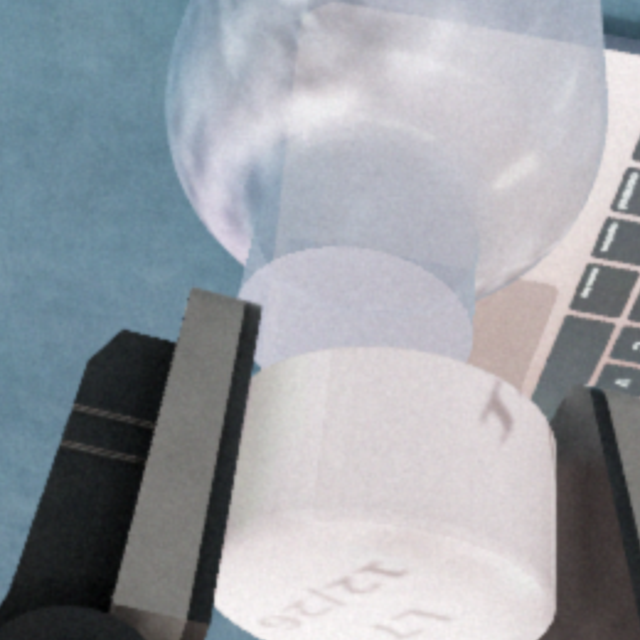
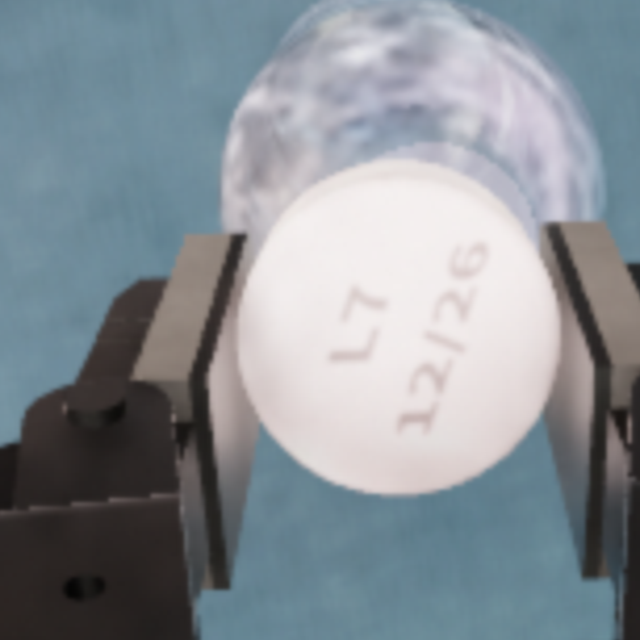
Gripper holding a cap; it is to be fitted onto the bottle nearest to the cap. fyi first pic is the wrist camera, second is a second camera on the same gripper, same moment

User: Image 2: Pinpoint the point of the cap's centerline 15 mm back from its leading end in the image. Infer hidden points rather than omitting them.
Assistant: [400, 334]

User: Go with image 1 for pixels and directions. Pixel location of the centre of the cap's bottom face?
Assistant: [388, 441]

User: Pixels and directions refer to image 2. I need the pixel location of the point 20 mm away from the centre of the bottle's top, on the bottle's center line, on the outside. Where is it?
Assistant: [445, 289]

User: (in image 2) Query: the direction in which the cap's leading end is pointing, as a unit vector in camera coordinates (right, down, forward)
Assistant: [0.04, -0.13, 0.99]

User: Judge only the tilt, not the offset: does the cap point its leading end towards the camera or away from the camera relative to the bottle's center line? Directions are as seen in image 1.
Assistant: Towards

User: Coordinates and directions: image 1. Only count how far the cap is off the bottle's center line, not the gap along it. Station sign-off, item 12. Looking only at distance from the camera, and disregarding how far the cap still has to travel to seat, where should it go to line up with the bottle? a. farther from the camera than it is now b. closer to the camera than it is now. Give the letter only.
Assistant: a

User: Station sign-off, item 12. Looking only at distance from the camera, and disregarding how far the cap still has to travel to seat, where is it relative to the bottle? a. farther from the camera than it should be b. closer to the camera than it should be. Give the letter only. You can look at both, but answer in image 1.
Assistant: b

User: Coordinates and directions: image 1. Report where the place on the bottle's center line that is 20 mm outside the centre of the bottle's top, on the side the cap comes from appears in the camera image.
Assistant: [326, 487]

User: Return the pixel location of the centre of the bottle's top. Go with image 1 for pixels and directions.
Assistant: [352, 331]

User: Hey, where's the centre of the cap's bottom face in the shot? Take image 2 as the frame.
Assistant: [397, 306]

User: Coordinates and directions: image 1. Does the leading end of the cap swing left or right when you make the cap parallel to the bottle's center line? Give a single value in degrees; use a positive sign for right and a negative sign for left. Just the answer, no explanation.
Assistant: 1

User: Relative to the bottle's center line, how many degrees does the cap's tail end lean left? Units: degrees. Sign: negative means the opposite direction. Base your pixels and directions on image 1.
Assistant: -1

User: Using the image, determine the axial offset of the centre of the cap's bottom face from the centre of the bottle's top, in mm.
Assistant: 15.0 mm

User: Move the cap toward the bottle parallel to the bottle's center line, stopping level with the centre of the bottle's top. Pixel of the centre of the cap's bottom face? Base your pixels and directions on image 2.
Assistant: [391, 276]

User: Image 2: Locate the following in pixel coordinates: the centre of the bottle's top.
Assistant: [430, 250]

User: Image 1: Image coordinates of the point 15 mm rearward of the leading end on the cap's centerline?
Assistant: [374, 584]

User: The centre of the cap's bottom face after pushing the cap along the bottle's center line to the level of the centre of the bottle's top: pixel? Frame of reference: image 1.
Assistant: [402, 327]
